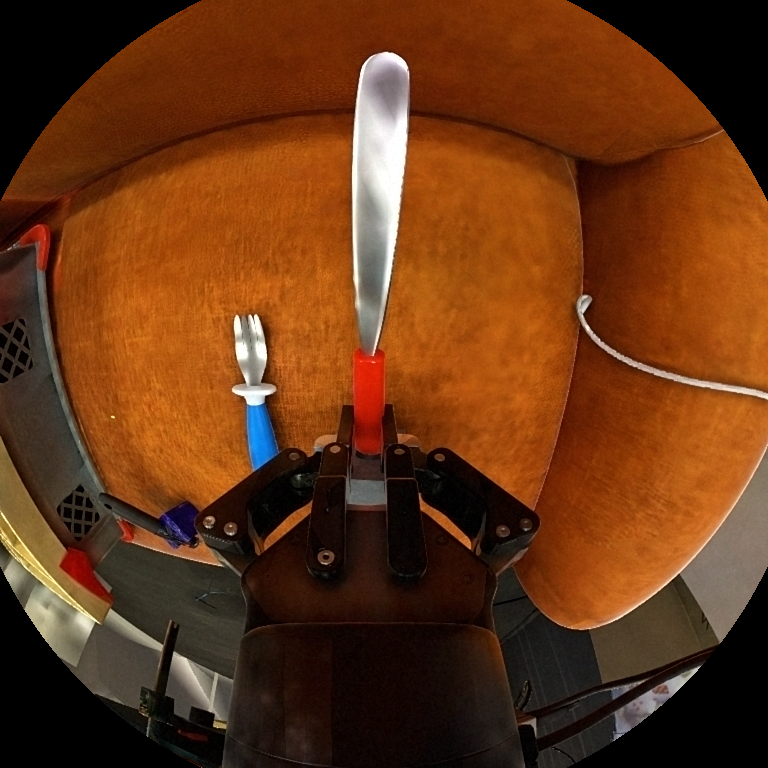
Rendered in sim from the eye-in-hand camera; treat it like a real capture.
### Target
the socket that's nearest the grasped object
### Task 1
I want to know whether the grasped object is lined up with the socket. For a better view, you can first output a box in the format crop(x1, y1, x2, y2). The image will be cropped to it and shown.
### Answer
crop(290, 370, 410, 490)
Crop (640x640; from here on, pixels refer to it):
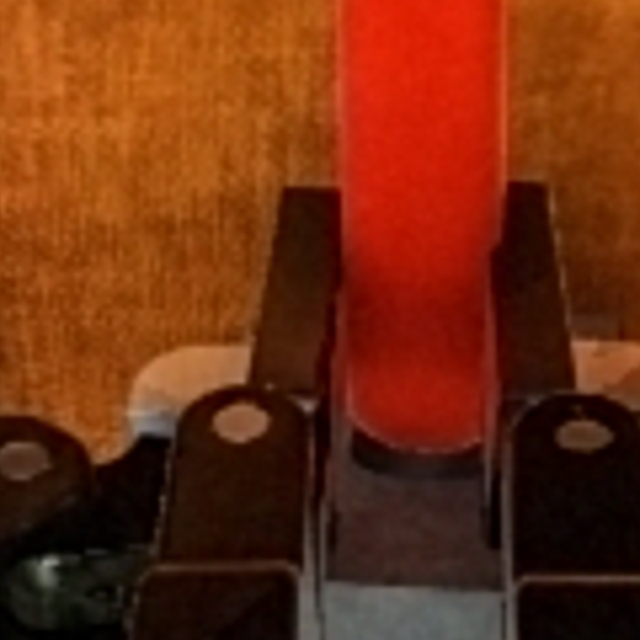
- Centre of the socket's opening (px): (424, 449)
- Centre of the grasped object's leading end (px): (423, 433)
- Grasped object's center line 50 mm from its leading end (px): (424, 155)
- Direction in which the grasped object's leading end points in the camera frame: [-0.04, 0.72, 0.69]
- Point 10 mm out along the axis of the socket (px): (423, 384)
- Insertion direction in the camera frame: [-0.02, 0.90, 0.43]
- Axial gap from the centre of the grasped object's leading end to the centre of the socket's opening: 0.23 cm
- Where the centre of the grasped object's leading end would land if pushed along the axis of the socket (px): (423, 447)
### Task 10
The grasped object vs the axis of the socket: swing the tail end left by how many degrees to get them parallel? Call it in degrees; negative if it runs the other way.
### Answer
0
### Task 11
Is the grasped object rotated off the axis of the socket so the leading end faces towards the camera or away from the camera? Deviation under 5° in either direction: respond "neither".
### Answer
Away
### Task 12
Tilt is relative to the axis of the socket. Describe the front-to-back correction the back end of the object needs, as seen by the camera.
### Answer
Leaning away from the camera
